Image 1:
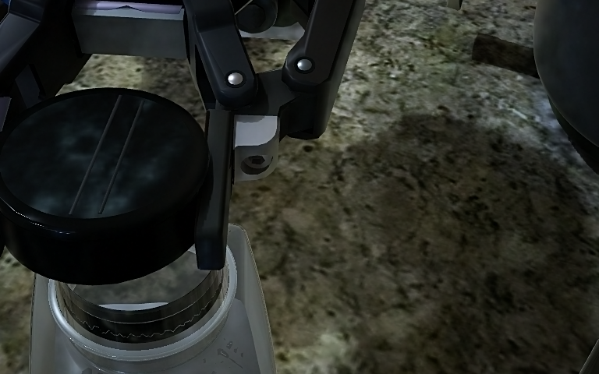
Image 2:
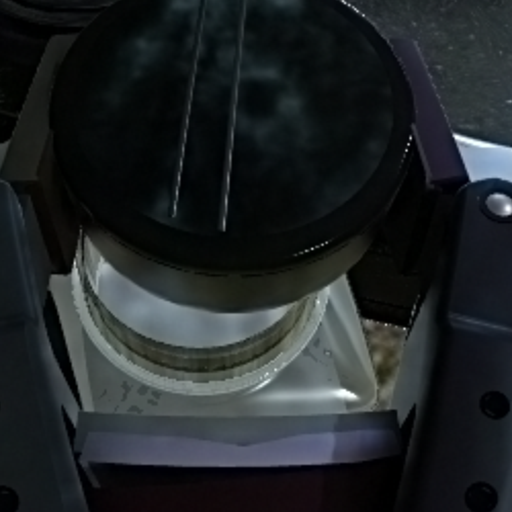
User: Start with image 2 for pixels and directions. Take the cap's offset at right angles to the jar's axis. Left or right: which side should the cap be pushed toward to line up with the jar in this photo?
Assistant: left
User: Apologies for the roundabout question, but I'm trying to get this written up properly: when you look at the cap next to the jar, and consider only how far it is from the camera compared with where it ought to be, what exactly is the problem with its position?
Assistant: It's too far from the camera
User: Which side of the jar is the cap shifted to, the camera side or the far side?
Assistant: The far side, 3.9 mm.
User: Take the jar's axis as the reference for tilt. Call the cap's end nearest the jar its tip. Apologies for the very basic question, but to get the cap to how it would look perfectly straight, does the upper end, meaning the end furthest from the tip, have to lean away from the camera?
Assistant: Yes
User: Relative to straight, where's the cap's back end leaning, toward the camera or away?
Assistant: It's leaning toward the camera.
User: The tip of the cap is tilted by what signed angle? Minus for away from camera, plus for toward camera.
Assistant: -2°
